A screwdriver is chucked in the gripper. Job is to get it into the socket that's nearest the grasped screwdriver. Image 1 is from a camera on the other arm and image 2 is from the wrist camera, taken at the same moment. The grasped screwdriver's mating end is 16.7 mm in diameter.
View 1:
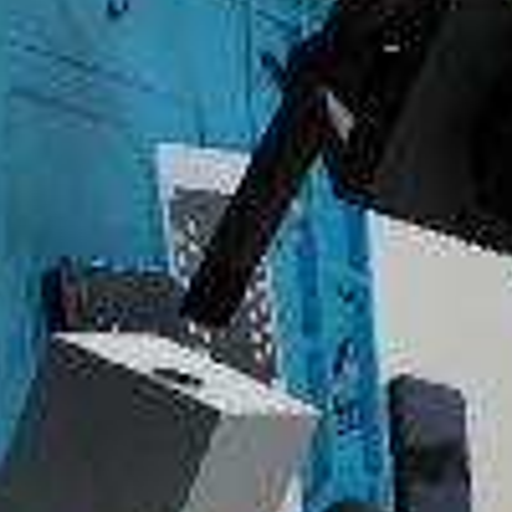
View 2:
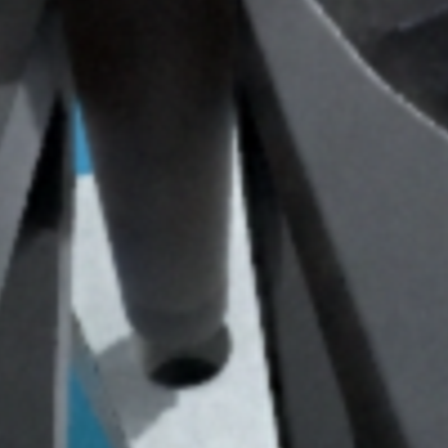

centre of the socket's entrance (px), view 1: (178, 376)
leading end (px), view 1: (202, 319)
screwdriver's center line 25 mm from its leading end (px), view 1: (238, 246)
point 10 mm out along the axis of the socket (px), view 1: (190, 346)
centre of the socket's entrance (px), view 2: (180, 343)
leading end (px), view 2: (175, 303)
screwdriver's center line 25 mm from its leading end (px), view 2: (170, 245)
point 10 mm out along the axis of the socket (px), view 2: (178, 322)
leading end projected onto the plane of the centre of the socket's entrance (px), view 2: (180, 346)
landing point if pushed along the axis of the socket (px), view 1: (179, 377)
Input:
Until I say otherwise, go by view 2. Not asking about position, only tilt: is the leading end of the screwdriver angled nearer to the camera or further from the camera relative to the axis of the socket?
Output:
further
